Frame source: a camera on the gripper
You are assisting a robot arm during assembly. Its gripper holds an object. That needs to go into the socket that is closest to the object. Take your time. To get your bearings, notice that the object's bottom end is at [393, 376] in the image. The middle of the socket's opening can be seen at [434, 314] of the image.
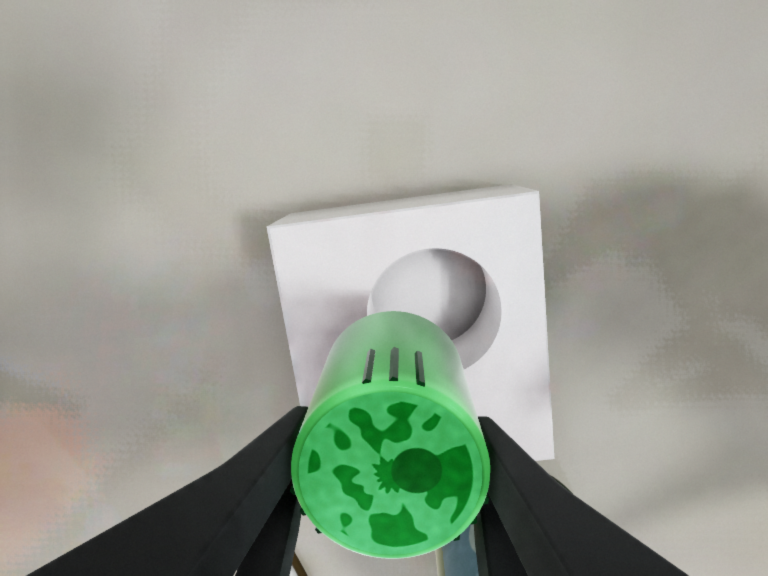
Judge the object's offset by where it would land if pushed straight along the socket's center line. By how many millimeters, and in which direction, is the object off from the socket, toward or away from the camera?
10 mm away from the camera
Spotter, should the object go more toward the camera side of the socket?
Yes
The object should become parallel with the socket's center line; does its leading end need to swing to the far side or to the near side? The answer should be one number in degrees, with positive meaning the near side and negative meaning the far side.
0.6
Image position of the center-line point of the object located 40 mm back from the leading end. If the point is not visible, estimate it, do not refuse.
[390, 460]
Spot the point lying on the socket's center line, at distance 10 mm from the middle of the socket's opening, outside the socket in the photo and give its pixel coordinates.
[436, 325]
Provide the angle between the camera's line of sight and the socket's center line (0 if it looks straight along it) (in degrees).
17.8°
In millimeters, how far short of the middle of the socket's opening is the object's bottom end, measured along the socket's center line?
19 mm
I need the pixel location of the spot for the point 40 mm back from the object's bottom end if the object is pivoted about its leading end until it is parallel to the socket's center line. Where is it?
[392, 462]
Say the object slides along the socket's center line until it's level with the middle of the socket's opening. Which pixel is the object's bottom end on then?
[394, 349]
